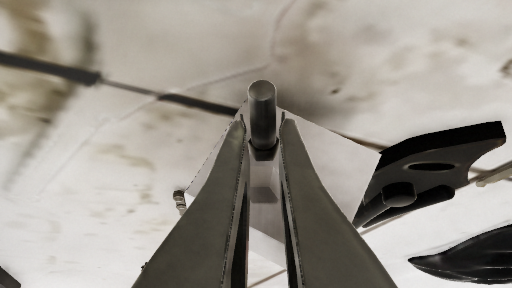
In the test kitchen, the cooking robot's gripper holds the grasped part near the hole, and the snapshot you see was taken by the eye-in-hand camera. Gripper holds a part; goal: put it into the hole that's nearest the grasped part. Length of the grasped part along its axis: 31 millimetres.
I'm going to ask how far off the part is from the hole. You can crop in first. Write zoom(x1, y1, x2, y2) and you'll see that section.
zoom(190, 30, 370, 210)
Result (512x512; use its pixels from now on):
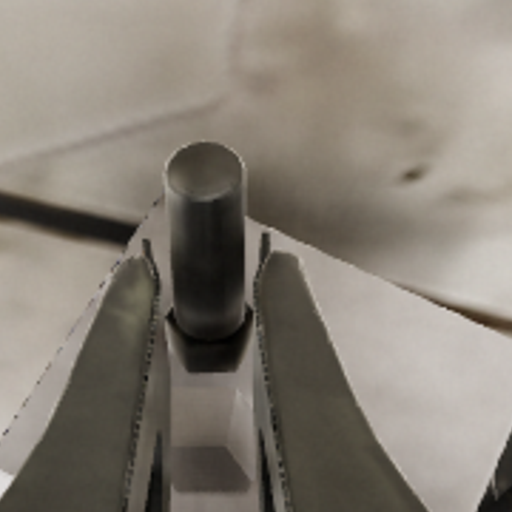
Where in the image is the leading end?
[210, 343]
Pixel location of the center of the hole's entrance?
[207, 439]
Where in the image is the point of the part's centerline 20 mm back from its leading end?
[207, 238]
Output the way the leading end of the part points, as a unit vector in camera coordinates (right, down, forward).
[0.04, 0.59, 0.81]
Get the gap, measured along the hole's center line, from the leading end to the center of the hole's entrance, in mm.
15
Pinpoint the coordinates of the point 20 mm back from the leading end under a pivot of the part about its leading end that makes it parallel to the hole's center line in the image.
[223, 256]
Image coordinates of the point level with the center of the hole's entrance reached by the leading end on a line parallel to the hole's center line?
[203, 397]
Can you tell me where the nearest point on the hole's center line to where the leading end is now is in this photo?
[216, 388]
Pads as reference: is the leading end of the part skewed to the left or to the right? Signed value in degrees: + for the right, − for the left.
-1
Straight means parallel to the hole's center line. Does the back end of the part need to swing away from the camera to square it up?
No
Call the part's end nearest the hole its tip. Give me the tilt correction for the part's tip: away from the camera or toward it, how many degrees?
Away from the camera, 6°
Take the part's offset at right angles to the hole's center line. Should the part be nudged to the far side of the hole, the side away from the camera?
No
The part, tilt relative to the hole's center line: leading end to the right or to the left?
Right
